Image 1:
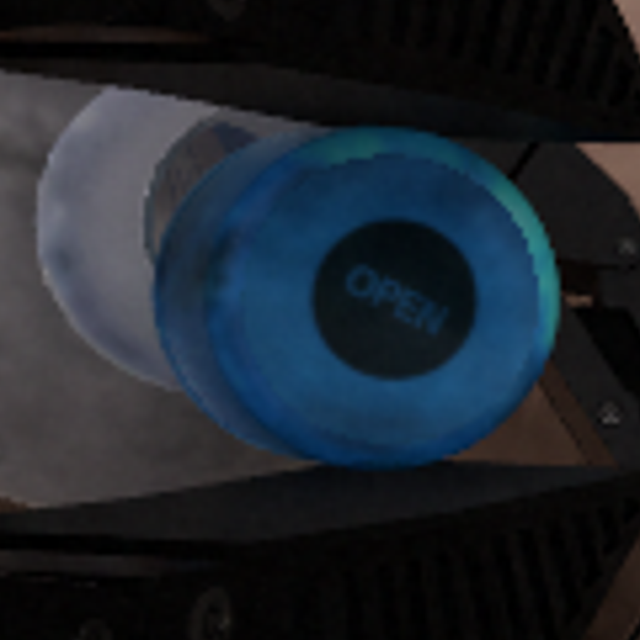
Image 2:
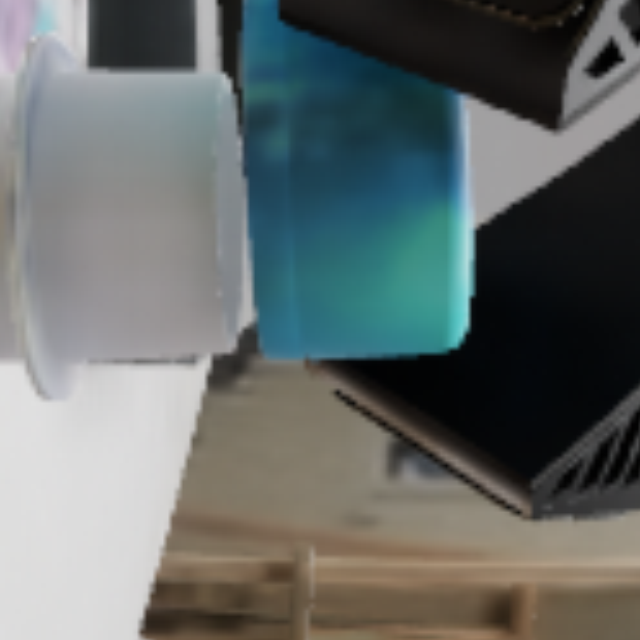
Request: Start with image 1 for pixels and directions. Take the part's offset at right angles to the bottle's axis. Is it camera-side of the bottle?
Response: No.
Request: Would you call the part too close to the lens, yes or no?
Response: No
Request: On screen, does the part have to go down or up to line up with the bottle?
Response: Up
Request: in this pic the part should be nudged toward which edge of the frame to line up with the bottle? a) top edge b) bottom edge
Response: a
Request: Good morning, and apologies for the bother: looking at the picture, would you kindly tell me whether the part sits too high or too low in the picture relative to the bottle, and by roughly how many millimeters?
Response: Too low, by 6.3 mm
